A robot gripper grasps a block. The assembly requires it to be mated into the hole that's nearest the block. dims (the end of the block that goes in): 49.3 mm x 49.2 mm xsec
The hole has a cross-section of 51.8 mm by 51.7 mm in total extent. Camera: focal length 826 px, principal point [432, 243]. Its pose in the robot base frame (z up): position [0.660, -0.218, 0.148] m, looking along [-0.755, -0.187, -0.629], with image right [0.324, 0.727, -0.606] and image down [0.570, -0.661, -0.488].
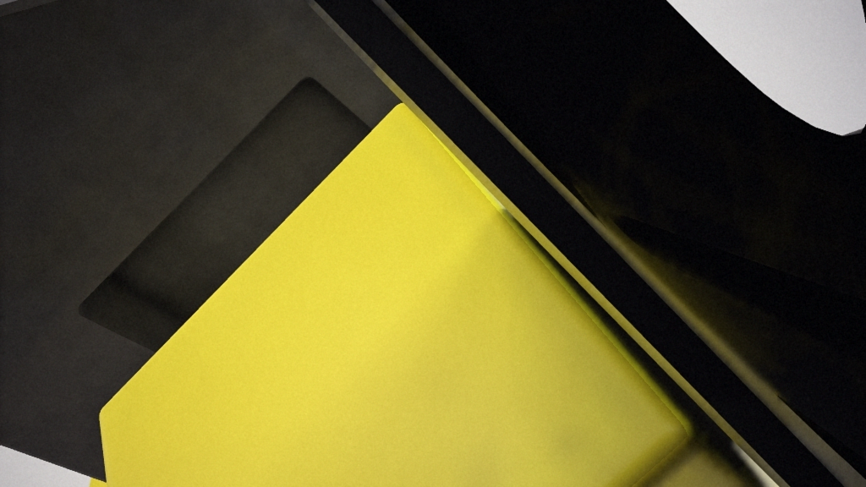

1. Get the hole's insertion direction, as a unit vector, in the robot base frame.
[-1.00, 0.00, 0.00]
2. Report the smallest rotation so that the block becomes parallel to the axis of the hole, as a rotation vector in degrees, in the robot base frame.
[0, -1, -4]
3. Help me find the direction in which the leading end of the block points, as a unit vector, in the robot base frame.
[-1.00, -0.07, 0.02]
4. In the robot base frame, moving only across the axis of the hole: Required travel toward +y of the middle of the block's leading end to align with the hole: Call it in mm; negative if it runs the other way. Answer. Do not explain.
-12
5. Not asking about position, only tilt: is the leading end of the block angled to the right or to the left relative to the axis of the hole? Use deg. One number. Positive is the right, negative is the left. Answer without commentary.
-4
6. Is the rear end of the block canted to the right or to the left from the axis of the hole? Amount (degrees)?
right, 4°
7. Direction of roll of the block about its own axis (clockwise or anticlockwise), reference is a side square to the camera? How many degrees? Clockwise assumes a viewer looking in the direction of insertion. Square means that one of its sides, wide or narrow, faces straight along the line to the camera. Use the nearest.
anticlockwise, 21°
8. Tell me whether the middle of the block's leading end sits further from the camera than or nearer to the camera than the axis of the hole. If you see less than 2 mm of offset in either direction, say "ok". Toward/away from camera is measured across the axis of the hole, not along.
nearer
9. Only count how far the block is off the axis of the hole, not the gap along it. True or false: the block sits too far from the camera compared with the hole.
False
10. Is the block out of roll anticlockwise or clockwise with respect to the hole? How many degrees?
clockwise, 1°
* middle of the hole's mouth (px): [308, 277]
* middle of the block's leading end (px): [383, 347]
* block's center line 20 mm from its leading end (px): [445, 463]
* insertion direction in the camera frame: [-0.32, -0.57, 0.75]
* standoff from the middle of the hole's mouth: 33 mm
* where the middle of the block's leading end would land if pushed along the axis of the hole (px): [324, 206]
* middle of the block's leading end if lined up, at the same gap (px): [360, 425]
